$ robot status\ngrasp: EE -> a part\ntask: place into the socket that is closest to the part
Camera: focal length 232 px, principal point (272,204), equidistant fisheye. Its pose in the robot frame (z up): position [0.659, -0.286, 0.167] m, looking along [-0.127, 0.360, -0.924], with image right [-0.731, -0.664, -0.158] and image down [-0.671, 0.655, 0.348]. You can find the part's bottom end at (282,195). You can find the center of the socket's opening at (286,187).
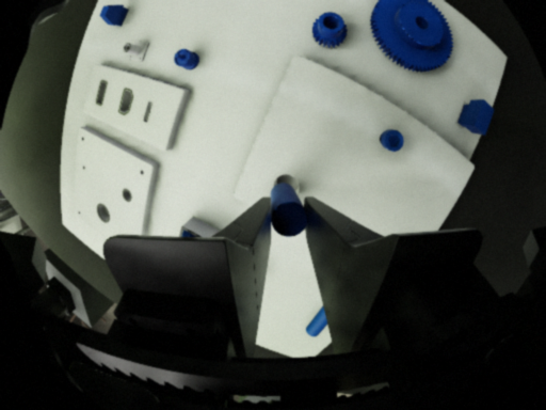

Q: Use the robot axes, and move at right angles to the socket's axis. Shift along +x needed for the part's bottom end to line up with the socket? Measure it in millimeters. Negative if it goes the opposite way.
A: 1.2
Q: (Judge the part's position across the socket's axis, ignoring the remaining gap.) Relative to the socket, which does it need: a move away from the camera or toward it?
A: toward
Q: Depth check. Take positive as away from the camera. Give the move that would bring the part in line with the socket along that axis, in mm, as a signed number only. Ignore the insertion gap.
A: -3.6
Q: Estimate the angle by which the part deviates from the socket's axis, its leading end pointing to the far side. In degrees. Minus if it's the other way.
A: 8.7
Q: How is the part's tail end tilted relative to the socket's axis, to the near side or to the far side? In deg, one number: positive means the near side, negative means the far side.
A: 8.7
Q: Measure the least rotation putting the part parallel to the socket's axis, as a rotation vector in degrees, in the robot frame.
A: [-11, 4, 0]
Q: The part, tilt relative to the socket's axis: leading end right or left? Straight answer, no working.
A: left
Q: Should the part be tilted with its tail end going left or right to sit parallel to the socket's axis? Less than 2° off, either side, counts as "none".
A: left
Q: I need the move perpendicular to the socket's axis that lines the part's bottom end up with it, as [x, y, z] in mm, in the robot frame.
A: [1.2, -3.4, 0.0]
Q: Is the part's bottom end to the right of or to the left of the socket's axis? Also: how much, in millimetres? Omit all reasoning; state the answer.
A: 0.2 mm left
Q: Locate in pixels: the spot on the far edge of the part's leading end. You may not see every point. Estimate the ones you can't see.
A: (278,206)
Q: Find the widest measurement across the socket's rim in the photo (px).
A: 25
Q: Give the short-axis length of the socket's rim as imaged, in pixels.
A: 24
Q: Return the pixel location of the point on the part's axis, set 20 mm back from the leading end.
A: (285,203)
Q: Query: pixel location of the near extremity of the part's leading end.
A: (287,183)
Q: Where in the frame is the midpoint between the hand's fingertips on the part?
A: (287,207)
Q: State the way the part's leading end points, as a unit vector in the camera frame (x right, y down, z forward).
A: [-0.02, -0.26, 0.97]
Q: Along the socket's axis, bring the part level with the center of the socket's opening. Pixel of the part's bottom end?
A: (284,191)
